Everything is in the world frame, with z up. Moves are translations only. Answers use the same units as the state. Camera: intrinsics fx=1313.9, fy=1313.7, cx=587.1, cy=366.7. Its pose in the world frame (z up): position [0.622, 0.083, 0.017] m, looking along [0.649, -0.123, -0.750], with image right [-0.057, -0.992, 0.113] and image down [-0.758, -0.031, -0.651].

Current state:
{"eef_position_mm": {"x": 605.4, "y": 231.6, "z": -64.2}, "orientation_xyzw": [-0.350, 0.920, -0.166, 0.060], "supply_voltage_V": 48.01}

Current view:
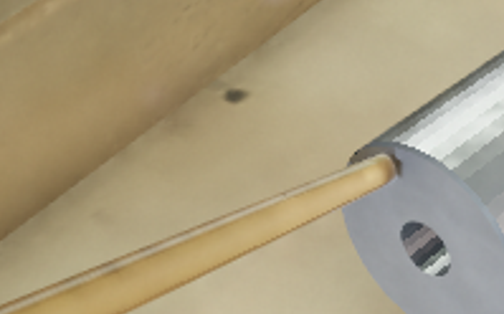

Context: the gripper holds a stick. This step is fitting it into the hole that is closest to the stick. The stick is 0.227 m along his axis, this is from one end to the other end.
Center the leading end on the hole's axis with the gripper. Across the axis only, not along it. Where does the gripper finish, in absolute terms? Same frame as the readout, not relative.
{"x": 602.4, "y": 227.9, "z": -73.6}
